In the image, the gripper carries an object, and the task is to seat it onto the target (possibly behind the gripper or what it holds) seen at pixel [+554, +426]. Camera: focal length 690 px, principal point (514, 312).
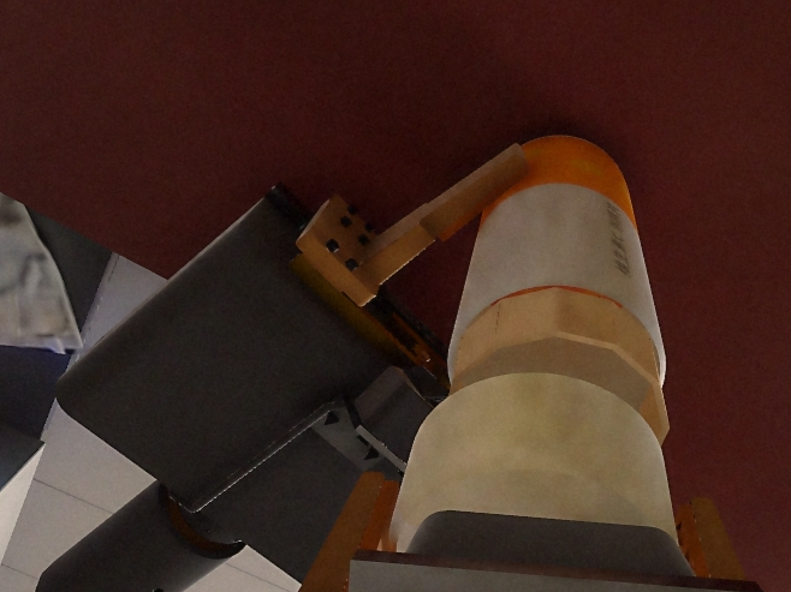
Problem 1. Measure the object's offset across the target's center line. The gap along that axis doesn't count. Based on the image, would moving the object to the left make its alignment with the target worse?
Yes

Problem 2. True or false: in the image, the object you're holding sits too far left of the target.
True

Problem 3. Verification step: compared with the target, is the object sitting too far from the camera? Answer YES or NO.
YES

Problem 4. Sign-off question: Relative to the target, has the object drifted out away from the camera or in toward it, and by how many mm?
Out away from the camera, 4.6 mm
